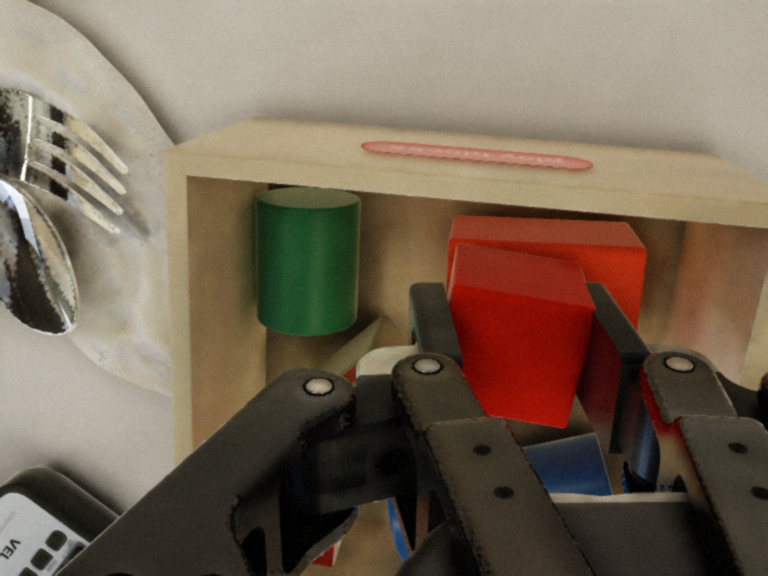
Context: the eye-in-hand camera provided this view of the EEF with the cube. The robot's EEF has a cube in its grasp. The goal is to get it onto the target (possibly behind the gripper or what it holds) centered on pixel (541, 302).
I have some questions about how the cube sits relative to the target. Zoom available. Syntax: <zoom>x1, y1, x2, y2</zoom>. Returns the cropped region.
<zoom>240, 50, 700, 510</zoom>
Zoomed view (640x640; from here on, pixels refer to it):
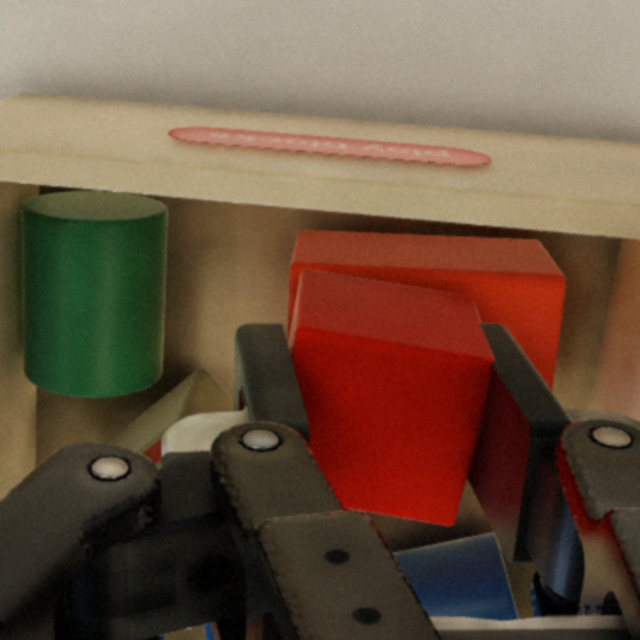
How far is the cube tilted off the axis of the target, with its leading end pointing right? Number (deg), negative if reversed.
-1
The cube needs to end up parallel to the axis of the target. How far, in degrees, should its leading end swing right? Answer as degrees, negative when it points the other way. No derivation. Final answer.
1
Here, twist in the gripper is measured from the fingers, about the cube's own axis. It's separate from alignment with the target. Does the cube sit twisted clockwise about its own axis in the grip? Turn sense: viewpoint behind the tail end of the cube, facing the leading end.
Yes
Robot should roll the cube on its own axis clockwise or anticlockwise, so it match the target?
anticlockwise
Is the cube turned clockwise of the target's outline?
Yes.
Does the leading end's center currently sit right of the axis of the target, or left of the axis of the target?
Left
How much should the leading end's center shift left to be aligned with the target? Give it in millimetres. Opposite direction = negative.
-9
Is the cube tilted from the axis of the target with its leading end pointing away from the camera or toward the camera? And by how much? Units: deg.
3° toward
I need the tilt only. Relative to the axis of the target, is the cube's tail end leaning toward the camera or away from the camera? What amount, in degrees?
3° away
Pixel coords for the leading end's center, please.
(370, 357)
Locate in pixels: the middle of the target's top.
(419, 351)
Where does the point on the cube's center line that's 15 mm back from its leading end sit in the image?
(374, 392)
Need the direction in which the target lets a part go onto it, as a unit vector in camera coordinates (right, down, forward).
[0.14, -0.32, 0.94]
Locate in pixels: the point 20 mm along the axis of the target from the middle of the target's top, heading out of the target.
(427, 393)
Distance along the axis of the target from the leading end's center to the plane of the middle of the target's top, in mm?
2 mm
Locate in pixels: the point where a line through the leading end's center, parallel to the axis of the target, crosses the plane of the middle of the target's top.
(370, 354)
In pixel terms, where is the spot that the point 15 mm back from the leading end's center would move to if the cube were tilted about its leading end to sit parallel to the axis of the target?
(372, 388)
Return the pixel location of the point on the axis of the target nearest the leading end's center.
(420, 354)
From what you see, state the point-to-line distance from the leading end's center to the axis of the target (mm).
9
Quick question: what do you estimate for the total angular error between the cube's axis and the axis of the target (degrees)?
3
